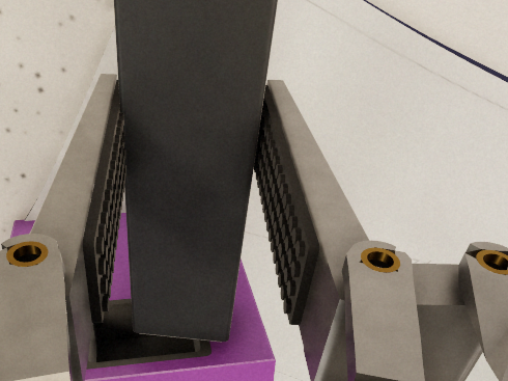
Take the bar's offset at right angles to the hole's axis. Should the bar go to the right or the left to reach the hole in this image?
The left
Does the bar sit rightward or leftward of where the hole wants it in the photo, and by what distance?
Rightward, 15.8 mm
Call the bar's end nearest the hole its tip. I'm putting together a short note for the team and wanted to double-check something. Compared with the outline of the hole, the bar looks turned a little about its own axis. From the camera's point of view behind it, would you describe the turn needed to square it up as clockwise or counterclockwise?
Counterclockwise
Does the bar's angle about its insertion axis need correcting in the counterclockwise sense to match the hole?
Yes.
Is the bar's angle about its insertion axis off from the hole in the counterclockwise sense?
No.
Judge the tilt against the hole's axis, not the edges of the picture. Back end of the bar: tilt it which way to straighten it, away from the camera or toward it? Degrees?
Away from the camera, 7°
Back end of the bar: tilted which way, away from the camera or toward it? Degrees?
Toward the camera, 7°
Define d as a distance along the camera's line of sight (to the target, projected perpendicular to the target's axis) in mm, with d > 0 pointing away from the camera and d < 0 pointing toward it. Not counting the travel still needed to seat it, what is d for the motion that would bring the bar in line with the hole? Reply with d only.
-2.6
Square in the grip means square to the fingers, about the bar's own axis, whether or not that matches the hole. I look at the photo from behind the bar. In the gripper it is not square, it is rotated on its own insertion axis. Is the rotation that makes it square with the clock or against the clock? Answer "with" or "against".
against
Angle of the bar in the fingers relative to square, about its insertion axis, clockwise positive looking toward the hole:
+7°
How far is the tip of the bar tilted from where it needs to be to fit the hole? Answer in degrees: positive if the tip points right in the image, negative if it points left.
-3°
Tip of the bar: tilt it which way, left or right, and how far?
3° to the right
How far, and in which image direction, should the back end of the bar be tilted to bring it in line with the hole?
3° to the left
